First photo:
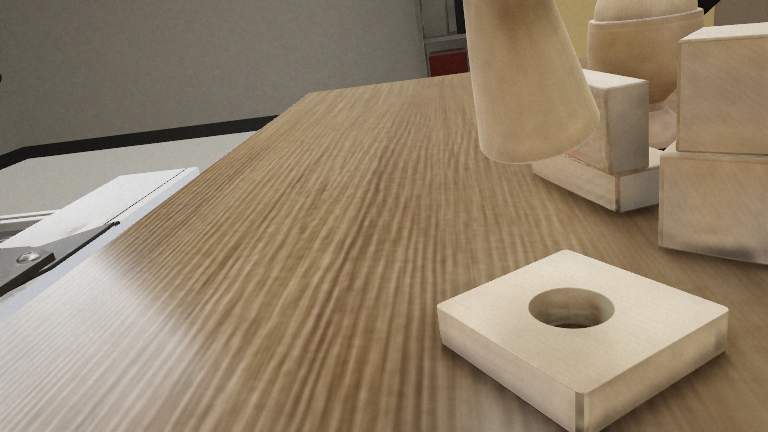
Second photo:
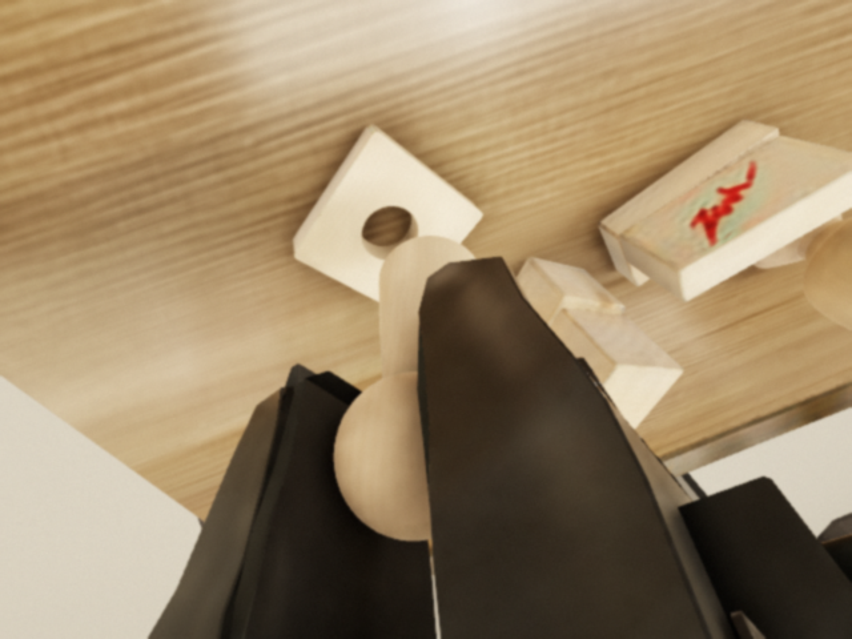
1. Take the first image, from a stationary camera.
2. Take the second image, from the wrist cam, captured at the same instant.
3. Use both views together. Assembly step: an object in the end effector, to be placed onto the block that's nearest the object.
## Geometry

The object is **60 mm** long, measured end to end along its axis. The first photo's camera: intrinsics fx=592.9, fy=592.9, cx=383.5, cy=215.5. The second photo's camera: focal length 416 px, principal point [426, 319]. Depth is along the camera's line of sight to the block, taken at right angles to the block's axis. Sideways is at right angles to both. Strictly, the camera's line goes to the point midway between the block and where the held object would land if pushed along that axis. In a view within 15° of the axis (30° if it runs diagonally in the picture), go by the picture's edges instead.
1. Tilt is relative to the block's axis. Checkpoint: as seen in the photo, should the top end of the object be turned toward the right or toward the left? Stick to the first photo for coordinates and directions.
right
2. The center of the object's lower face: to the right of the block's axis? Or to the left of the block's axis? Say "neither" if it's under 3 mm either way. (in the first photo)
left
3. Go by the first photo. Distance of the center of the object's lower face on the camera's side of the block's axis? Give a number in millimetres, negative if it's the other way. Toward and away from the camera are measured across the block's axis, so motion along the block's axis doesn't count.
-2.9
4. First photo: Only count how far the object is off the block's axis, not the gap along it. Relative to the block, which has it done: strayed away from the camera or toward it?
away
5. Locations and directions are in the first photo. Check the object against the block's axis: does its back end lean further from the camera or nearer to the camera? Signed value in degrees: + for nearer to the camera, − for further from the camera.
+16.8
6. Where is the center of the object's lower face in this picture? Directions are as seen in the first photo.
[538, 130]
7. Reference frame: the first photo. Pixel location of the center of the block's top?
[572, 306]
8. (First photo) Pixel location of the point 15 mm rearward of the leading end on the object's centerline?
[521, 64]
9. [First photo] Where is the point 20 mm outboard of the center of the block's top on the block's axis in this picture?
[569, 223]
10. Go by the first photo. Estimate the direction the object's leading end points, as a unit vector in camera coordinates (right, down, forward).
[0.35, 0.77, 0.53]
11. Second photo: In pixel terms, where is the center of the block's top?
[390, 235]
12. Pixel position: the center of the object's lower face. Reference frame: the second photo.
[431, 285]
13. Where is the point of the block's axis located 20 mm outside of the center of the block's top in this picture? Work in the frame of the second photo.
[404, 266]
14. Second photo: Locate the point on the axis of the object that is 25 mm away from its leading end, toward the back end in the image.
[425, 344]
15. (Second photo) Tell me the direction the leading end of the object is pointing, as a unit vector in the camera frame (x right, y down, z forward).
[0.05, -0.50, 0.87]
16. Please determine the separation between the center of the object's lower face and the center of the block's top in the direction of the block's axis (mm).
39.7 mm
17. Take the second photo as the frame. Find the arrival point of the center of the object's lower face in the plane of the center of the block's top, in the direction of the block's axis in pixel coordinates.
[397, 217]
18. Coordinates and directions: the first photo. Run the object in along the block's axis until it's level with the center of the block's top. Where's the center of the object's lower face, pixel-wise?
[546, 300]
